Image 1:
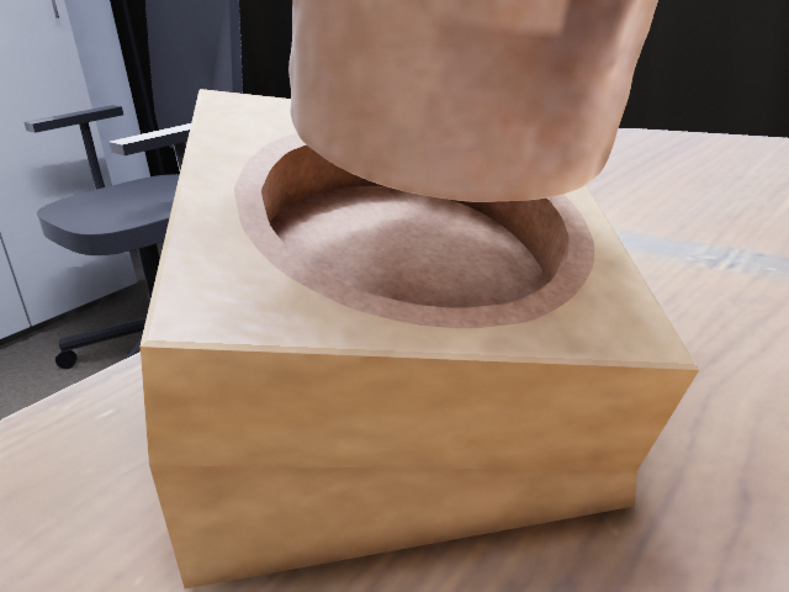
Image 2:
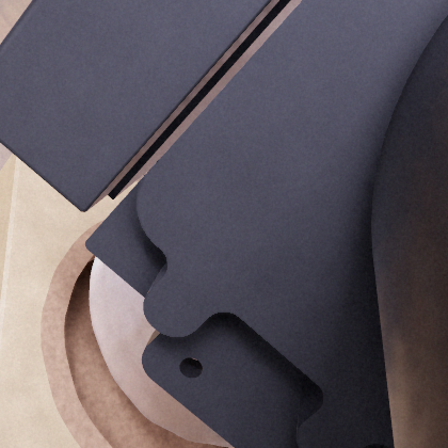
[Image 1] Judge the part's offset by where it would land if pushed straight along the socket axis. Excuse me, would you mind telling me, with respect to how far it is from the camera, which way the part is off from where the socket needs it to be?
Too far from the camera
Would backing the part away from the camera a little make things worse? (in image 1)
Yes
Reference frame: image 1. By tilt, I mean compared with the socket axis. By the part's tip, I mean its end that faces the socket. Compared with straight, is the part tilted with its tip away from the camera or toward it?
It's tilted with its tip toward the camera.
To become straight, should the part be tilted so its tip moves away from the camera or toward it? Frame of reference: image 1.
It should be tilted so its tip moves away from the camera.
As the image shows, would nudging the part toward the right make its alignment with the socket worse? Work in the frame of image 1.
Yes
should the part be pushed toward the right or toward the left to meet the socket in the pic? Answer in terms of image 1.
toward the left
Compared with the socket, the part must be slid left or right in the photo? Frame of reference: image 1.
Left
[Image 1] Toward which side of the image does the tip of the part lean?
Right
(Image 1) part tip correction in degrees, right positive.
-3.7
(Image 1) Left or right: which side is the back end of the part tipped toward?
Left
